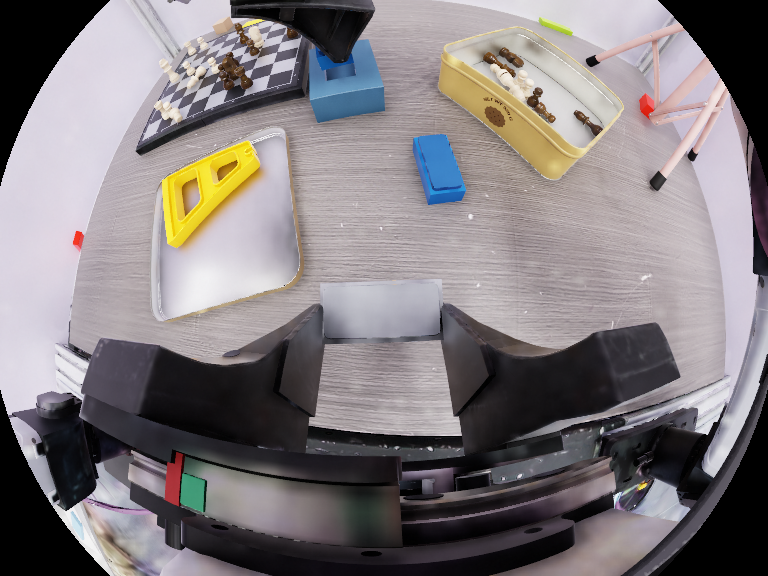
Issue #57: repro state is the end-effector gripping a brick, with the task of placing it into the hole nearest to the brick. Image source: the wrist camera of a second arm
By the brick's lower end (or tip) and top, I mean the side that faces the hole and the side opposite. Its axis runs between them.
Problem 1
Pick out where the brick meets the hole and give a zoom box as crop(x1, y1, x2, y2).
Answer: crop(290, 10, 400, 120)
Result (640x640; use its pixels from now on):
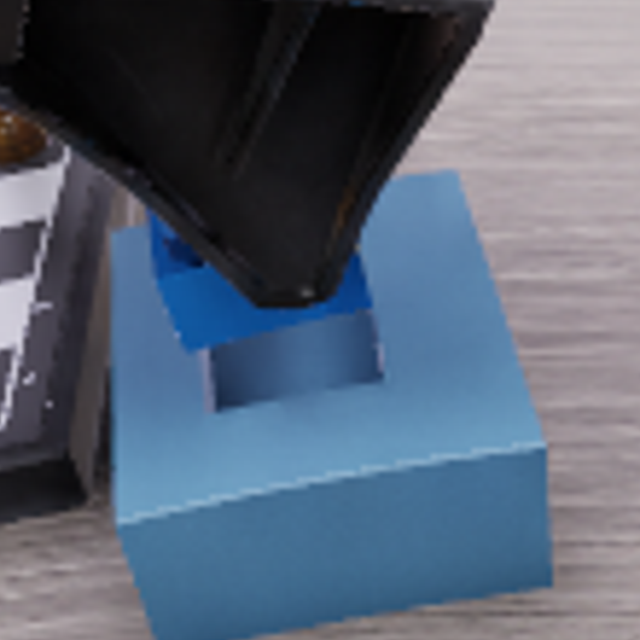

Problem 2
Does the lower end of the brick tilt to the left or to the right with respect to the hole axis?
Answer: Right

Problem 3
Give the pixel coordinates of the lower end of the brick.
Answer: [259, 222]

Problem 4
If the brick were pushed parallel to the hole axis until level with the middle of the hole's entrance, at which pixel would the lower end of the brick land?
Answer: [284, 342]

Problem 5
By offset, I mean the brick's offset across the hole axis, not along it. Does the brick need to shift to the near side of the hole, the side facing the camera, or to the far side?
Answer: far

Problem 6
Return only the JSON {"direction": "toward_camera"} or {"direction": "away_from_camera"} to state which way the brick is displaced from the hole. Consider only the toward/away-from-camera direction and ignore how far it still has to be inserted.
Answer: {"direction": "toward_camera"}

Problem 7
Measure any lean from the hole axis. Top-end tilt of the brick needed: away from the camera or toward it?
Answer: The top end needs tilting 10° away from the camera.

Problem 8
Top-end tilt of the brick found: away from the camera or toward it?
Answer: The top end is tilted 10° toward the camera.

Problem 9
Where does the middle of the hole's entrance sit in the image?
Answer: [283, 309]

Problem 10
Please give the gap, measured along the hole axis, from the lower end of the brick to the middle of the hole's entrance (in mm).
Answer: 29

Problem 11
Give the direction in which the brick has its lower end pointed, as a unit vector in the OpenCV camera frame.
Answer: [0.07, -0.02, 1.00]

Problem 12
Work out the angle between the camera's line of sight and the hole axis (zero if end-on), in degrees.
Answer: 58
